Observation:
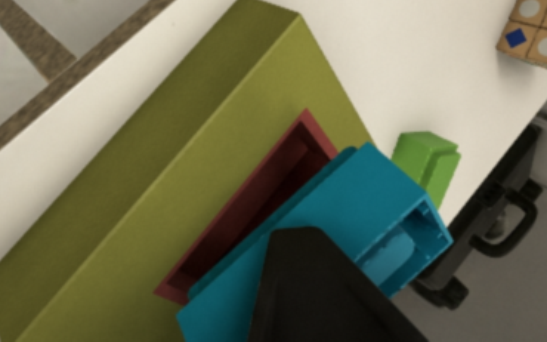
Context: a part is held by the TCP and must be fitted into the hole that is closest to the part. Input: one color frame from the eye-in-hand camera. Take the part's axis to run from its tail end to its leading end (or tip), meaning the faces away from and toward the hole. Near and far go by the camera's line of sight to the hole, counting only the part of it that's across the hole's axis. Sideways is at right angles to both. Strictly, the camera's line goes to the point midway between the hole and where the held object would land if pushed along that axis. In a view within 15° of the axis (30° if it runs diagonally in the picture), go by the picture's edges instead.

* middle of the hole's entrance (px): (259,218)
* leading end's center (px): (288,235)
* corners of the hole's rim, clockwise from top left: (300,119), (335,166), (222,308), (165,283)
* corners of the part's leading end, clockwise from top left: (181,294), (351,141), (381,184), (235,316)
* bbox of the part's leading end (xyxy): [181, 141, 381, 316]
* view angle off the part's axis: 59°
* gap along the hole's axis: 2.26 cm
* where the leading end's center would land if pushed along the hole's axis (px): (240,193)
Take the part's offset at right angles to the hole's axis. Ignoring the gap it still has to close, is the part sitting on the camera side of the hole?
Yes
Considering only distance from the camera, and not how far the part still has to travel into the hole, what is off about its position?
It is too close to the camera
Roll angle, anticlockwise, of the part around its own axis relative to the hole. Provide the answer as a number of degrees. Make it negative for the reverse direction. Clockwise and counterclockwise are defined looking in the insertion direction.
1
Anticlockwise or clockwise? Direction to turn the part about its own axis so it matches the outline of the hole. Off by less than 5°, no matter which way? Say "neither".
neither
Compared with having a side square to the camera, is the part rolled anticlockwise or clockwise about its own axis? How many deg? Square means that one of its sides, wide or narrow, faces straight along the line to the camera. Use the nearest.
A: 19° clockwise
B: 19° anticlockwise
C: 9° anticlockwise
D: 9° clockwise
C
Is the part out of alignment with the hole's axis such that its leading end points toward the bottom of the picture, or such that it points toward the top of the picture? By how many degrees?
up, 12°
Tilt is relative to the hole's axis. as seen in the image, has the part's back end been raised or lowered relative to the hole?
it's been lowered.
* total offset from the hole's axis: 1.65 cm
